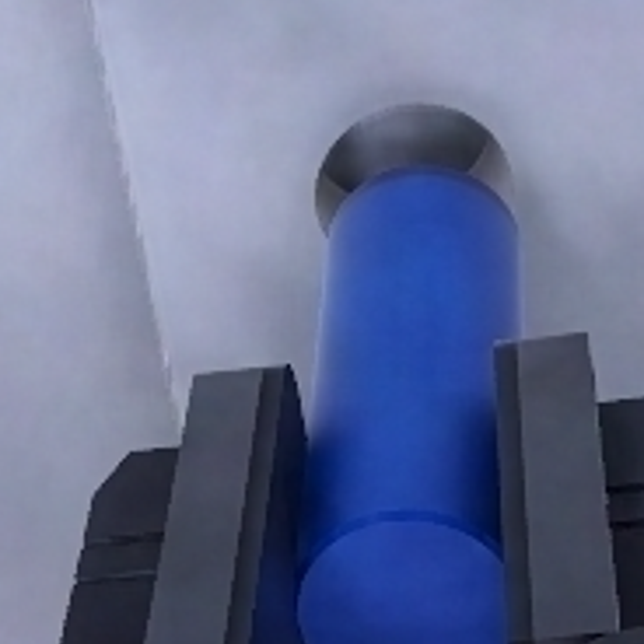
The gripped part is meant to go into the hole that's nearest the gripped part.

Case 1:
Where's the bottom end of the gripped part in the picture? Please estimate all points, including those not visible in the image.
(424, 248)
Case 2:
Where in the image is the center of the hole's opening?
(414, 193)
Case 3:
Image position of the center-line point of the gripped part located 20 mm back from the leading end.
(419, 377)
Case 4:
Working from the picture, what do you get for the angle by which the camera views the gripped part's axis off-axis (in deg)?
29.6°
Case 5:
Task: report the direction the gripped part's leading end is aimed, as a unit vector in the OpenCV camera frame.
[0.04, -0.43, 0.90]
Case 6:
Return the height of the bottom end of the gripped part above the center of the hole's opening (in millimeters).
9.3 mm
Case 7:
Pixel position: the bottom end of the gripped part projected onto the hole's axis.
(426, 246)
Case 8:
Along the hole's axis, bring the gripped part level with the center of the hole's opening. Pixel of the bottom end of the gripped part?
(412, 194)
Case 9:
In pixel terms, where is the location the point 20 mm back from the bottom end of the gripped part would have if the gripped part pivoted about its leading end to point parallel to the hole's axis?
(452, 376)
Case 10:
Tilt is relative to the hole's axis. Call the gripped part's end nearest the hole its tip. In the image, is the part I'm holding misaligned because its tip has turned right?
Yes
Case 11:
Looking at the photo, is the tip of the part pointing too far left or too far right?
It's pointing too far right.
